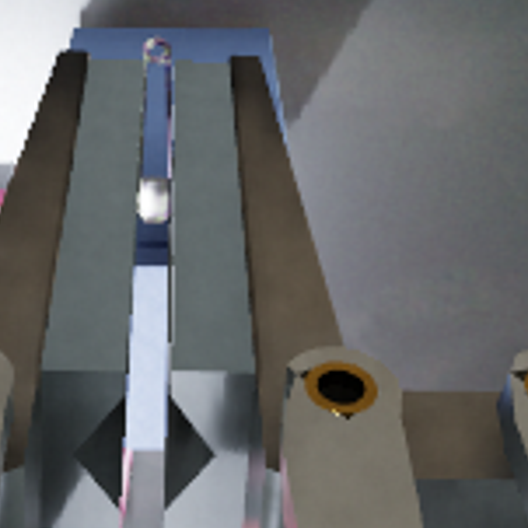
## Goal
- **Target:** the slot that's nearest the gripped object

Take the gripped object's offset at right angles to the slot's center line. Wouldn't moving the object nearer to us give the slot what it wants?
Yes
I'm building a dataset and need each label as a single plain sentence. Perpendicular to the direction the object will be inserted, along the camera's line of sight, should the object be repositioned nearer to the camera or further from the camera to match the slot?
It should be repositioned nearer to the camera.
